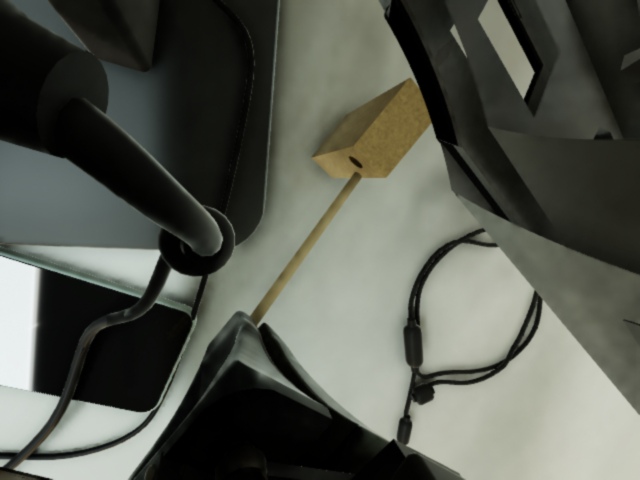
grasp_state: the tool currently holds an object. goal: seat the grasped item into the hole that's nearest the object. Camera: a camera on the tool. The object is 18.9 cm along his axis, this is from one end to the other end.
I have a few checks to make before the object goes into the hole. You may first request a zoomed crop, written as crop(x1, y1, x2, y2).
crop(300, 150, 400, 250)
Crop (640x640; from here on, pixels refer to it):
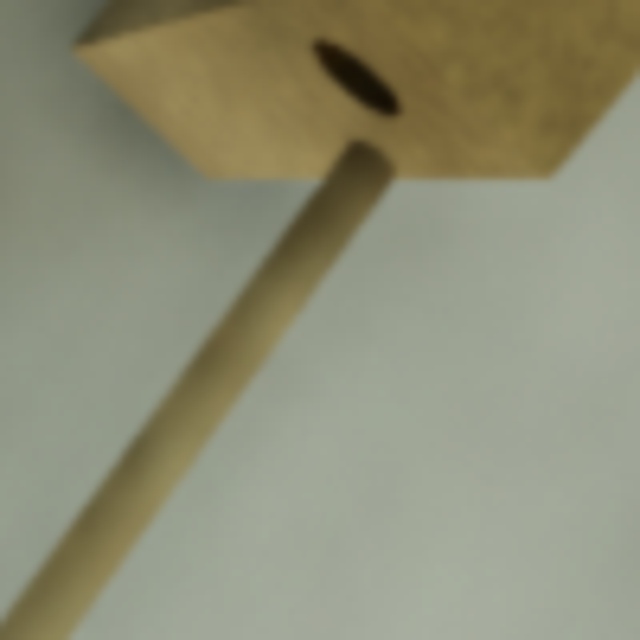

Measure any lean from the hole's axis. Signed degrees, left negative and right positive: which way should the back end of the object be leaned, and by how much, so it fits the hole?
-3°

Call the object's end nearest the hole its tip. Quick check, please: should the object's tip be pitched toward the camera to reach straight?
Yes

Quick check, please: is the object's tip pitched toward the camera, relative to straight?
No

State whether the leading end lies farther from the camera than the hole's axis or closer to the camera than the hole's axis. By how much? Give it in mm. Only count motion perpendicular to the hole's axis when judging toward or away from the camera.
Farther, 2 mm

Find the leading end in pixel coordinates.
(371, 160)

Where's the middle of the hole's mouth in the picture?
(356, 79)

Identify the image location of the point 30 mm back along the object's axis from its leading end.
(138, 485)

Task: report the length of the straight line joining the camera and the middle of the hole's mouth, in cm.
14.5 cm

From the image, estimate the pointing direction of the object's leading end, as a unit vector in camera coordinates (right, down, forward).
[0.57, -0.80, 0.19]

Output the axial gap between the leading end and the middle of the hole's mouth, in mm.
3 mm

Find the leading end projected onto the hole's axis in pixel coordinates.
(328, 112)

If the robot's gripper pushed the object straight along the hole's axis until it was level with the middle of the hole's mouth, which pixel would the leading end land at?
(399, 127)

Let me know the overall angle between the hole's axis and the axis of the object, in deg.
11 degrees
